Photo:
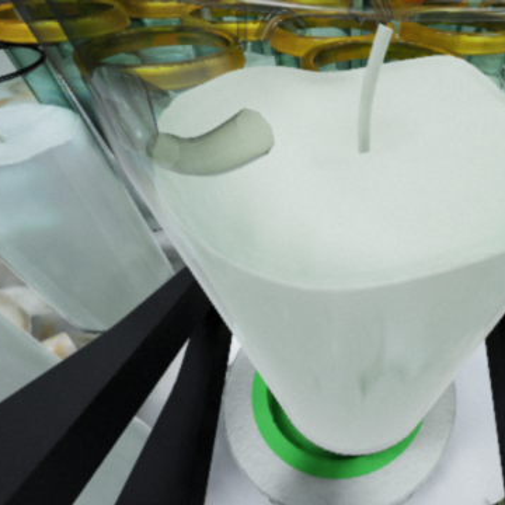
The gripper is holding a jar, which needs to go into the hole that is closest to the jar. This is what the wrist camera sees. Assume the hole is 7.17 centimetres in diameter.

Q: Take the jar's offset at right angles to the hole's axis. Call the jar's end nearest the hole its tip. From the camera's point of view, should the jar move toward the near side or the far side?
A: Toward the far side.
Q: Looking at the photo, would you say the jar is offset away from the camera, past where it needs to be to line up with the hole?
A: No
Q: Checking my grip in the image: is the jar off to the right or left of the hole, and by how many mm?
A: Right, 7 mm
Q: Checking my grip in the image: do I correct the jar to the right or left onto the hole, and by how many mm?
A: Left, 7 mm
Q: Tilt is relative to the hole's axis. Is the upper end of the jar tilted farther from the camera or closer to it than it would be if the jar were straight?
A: closer
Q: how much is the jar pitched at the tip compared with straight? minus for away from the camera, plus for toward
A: -7°
